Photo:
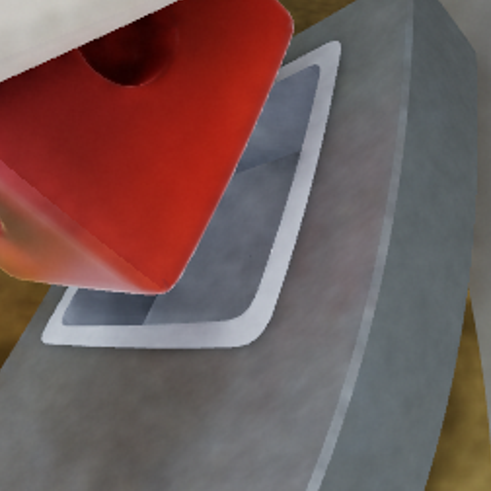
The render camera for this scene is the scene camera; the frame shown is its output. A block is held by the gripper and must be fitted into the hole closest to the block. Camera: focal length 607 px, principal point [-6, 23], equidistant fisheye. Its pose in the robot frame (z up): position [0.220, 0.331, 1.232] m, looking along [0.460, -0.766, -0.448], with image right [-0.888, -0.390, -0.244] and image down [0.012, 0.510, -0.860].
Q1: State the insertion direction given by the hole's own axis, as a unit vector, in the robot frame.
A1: [-0.64, 0.00, -0.77]
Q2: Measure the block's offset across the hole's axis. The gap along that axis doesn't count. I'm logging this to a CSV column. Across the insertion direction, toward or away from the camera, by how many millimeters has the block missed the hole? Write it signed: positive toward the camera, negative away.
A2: 11.2
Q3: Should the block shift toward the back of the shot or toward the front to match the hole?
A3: Toward the back
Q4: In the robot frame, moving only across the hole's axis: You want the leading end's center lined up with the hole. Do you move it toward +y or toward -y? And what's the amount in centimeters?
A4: 0.81 cm -y
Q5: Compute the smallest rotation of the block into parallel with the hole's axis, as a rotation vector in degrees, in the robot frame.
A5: [0, 0, 0]
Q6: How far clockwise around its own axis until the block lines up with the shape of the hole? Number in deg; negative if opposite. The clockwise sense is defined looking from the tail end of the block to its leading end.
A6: -7.6
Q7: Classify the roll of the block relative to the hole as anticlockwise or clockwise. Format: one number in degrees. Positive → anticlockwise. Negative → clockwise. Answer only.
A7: -7.6
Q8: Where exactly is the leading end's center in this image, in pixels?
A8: [154, 169]
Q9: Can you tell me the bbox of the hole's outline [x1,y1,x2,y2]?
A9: [56, 58, 323, 326]
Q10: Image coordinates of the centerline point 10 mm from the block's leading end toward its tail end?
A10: [93, 115]
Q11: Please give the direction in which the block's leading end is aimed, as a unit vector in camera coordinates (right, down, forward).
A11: [0.75, 0.66, 0.05]
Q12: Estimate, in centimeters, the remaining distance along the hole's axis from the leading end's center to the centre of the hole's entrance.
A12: 1.25 cm
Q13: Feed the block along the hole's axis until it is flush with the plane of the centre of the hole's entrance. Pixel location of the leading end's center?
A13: [223, 227]
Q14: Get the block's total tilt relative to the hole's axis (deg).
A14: 0.4
